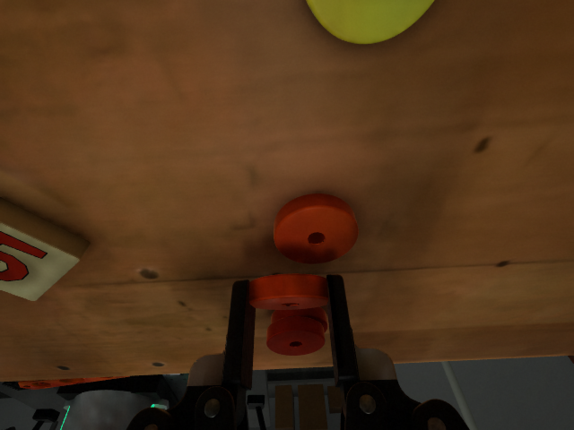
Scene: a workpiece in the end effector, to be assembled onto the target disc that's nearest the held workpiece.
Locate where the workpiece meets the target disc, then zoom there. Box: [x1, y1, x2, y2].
[160, 180, 380, 400]
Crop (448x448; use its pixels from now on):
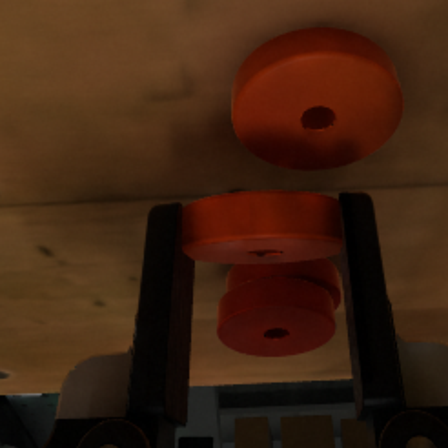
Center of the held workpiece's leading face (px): [262, 209]
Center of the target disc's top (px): [317, 119]
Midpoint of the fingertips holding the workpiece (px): [262, 212]
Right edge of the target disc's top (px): [405, 111]
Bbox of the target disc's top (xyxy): [231, 53, 404, 172]
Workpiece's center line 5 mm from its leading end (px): [263, 232]
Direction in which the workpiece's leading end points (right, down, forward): [-0.03, -0.90, 0.44]
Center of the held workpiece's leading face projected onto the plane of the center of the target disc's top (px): [261, 164]
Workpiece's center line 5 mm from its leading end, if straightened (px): [263, 229]
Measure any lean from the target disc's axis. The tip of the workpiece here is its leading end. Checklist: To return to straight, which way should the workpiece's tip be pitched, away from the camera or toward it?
The tip should be pitched 22° away from the camera.
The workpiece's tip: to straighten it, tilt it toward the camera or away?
Away, by 22°.
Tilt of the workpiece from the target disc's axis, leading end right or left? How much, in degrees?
Right, 2 degrees
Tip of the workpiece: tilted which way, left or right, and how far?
2° to the right
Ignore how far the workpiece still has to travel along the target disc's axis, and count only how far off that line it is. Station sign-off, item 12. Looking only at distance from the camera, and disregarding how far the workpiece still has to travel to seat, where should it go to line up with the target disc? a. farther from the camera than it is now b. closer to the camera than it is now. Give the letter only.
b
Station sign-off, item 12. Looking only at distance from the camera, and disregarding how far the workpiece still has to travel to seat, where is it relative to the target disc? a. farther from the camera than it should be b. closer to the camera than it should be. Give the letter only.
a
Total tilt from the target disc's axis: 22 degrees
